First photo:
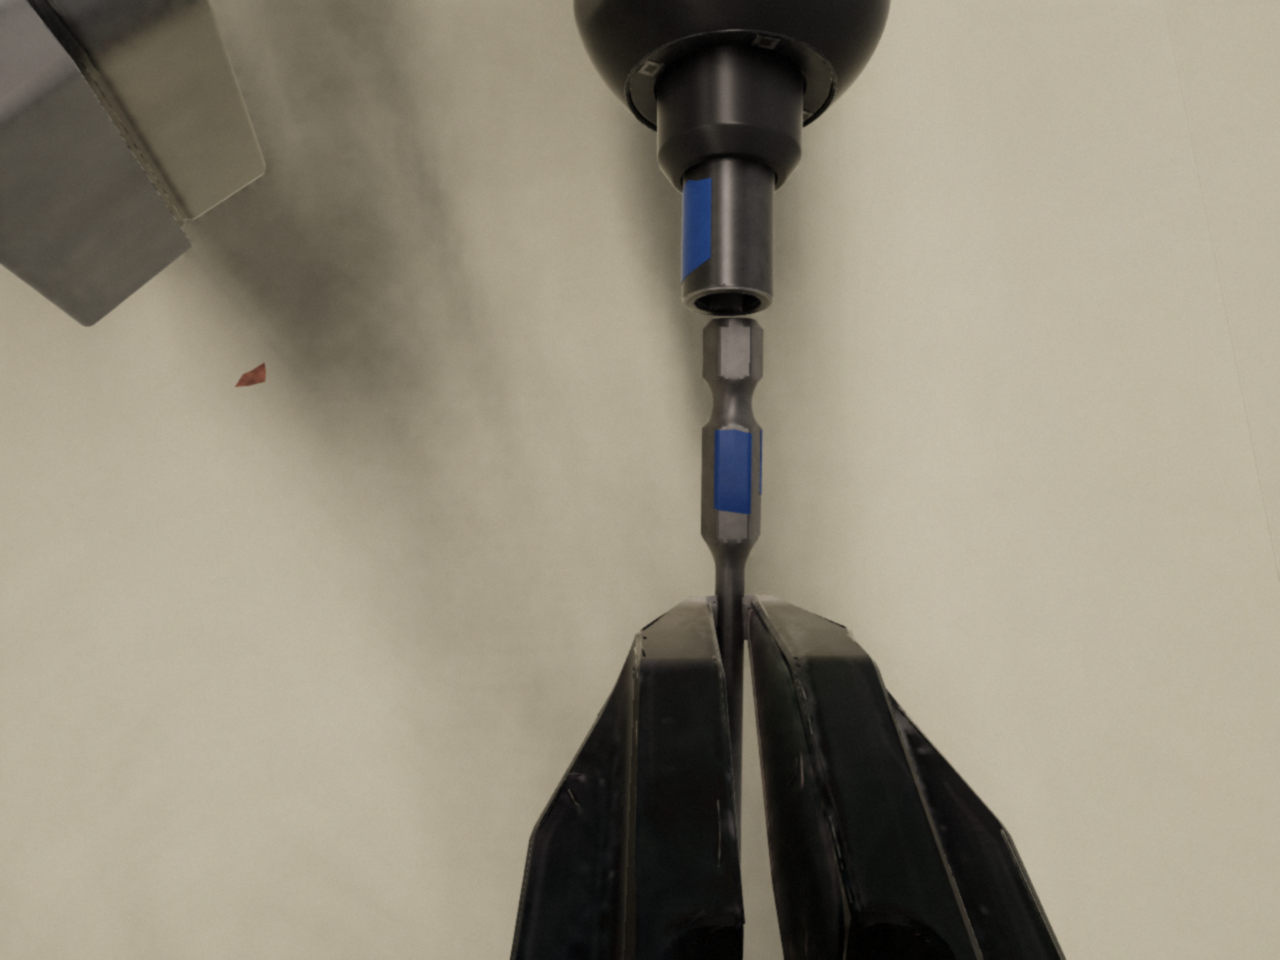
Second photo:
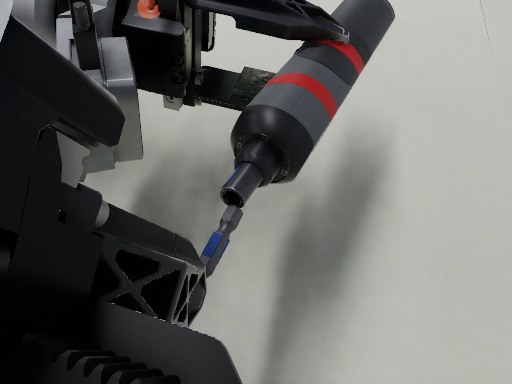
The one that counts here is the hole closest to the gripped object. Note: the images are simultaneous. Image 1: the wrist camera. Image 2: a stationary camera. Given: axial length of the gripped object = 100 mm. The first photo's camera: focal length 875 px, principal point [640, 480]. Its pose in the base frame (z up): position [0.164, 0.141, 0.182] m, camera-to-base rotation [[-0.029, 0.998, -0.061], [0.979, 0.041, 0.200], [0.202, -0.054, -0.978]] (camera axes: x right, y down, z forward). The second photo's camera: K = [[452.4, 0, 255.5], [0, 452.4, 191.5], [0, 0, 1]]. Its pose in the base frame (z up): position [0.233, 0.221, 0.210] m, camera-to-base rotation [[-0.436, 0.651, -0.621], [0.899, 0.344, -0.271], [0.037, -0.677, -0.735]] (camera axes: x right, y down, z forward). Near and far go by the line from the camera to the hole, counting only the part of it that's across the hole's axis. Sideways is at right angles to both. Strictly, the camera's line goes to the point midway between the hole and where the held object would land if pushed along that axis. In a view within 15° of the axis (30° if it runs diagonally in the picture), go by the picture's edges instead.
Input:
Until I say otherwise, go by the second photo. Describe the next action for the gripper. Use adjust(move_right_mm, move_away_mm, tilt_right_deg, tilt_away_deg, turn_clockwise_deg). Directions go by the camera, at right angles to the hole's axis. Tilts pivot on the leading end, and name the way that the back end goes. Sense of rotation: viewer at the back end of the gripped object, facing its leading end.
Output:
adjust(-3.6, -3.3, -7, -8, 0)
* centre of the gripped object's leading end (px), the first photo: [733, 319]
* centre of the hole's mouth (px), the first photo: [727, 303]
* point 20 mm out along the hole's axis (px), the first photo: [725, 480]
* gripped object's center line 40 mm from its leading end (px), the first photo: [729, 654]
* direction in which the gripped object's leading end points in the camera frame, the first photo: [0.00, -1.00, -0.08]
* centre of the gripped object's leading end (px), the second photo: [235, 209]
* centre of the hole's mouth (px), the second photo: [231, 198]
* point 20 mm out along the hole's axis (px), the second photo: [203, 236]
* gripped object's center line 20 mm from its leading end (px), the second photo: [211, 255]
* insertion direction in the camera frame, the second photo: [0.43, -0.62, 0.65]
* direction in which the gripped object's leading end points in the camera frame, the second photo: [0.39, -0.75, 0.53]
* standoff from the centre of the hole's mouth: 0.5 mm
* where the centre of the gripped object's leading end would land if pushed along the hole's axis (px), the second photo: [236, 208]
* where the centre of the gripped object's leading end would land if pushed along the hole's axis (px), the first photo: [733, 315]
